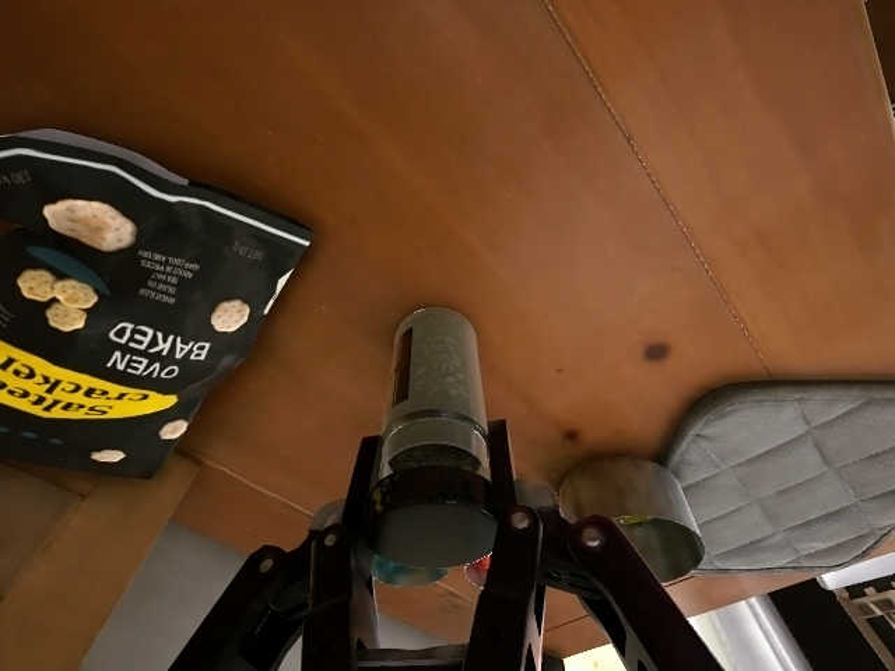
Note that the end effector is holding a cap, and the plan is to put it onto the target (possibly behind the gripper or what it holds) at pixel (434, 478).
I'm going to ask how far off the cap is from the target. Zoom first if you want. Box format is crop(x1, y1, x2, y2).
crop(320, 390, 510, 580)
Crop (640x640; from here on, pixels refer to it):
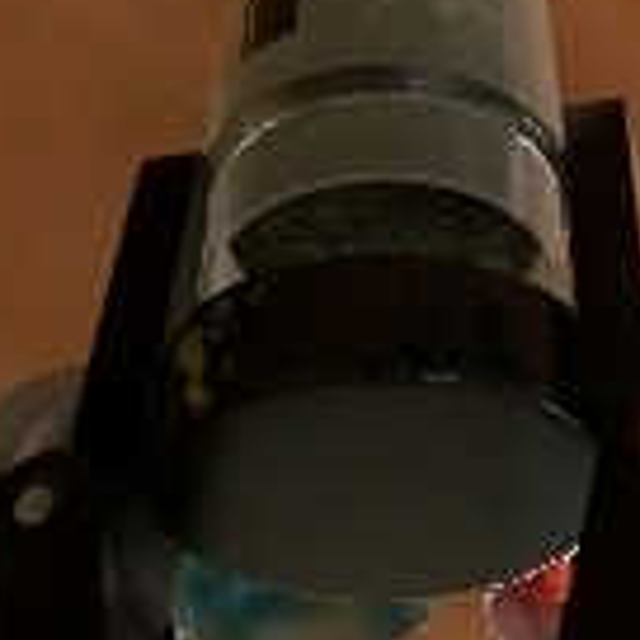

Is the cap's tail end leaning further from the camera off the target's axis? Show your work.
If it were straight, the cap would be seen about 56° from end-on
It's seen about 61° from end-on
Its tail end leans 61 - 56 = 5° further from the camera, so its leading end points nearer to the camera
So: Yes

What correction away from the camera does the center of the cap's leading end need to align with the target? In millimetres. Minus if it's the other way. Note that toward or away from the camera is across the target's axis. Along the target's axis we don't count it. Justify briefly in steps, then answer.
Leading end at (383,379), target at (385,298)
Gap along the axis ≈ 11.8 mm
Pushed straight on, it lands at (384,281)
Its miss has a component of 16.6 px nearer to the camera
Scale that way ≈ 5.87 px/mm
Offset = 16.6 / 5.87 = 2.8 mm
So: 2.8
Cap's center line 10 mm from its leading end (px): (382,478)
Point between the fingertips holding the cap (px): (398,174)
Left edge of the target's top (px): (199,297)
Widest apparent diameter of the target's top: 368 px
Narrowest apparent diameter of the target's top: 232 px
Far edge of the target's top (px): (383,406)
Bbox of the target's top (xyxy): [200, 173, 568, 405]
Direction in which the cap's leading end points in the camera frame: [-0.02, -0.63, 0.78]
